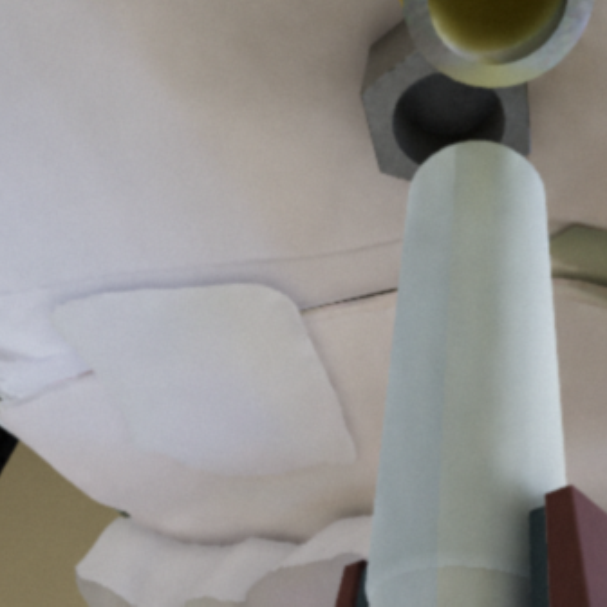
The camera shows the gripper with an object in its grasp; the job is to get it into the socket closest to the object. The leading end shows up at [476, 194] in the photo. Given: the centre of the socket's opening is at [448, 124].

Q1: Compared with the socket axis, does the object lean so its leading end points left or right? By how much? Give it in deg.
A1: right, 2°

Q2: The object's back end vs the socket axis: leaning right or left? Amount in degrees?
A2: left, 2°

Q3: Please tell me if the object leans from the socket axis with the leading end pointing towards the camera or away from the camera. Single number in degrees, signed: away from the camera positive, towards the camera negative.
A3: 3

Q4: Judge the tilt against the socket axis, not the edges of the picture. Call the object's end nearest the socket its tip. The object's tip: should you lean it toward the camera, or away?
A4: toward

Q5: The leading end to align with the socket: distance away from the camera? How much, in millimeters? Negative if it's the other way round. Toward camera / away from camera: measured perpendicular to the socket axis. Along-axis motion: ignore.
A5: 5.5
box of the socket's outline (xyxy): [392, 72, 505, 171]
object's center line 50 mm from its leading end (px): [473, 326]
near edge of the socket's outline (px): [446, 71]
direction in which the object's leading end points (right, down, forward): [0.08, -0.63, 0.77]
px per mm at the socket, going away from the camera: 2.7
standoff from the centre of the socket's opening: 47.2 mm
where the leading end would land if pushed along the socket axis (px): [471, 109]
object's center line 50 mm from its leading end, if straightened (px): [484, 333]
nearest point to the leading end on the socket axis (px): [448, 211]
